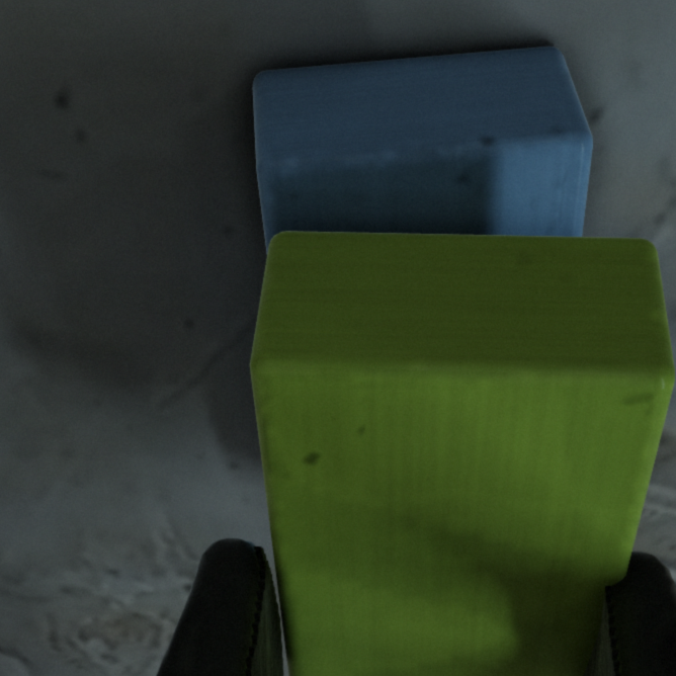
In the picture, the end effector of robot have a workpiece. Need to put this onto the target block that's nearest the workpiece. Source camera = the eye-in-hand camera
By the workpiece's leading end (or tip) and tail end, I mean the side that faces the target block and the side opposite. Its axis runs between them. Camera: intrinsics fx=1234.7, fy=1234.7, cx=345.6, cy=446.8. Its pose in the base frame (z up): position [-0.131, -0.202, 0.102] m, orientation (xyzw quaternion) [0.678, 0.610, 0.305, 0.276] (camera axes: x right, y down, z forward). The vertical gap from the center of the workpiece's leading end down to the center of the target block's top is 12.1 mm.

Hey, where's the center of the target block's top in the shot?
[427, 398]
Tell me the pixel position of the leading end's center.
[448, 470]
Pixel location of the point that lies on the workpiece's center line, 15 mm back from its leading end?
[446, 605]
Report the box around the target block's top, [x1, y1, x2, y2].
[252, 135, 602, 582]
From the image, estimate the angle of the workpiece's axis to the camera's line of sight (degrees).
51°
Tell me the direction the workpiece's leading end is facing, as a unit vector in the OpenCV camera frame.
[0.06, -0.76, 0.64]
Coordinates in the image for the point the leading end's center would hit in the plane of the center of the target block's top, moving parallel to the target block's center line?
[432, 378]
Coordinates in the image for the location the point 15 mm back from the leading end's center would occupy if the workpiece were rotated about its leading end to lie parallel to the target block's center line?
[471, 603]
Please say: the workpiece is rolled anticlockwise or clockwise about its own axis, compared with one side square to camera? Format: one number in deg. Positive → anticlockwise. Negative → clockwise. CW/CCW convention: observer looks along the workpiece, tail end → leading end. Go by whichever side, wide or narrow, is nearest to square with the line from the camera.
-1
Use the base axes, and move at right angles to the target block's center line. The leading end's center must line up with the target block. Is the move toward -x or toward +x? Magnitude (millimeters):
+x, 3 mm
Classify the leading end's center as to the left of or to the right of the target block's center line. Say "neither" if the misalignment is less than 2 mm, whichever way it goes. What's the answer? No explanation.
neither
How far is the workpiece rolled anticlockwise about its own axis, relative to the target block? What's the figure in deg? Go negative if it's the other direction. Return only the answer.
-1
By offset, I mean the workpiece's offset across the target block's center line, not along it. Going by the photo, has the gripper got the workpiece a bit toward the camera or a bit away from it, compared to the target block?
A bit toward the camera, 3 mm.
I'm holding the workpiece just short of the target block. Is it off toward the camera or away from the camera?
It's off toward the camera.
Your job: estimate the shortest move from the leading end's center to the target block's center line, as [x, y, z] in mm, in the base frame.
[2.7, -0.6, 0.0]
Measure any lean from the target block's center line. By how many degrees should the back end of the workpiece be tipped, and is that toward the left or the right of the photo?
8°, toward the right.
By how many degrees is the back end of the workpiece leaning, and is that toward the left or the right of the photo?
8°, toward the left.
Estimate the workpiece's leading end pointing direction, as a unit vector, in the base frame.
[-0.01, 0.14, -0.99]
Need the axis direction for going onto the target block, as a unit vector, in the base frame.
[0.00, 0.00, -1.00]
